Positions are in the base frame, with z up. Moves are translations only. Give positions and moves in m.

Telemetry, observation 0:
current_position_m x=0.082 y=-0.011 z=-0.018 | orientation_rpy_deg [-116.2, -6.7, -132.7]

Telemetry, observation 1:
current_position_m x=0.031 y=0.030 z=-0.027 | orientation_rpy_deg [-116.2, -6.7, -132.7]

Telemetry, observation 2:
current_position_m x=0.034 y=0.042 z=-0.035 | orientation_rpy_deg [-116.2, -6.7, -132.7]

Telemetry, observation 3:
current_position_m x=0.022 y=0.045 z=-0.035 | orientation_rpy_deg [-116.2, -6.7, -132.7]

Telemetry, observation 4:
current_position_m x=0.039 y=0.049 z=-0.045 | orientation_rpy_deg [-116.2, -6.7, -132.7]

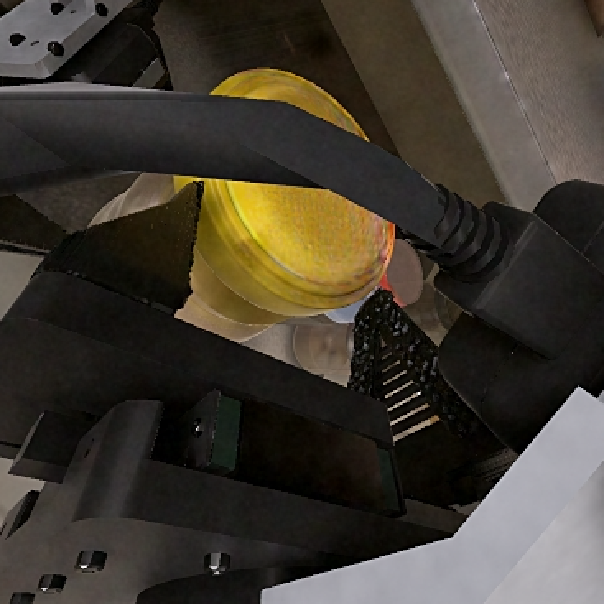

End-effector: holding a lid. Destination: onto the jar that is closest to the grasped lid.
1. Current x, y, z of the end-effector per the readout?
x=0.039 y=0.049 z=-0.045

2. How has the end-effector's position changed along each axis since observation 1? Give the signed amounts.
x=0.008 y=0.019 z=-0.018

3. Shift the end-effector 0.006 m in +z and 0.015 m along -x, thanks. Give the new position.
x=0.024 y=0.049 z=-0.039
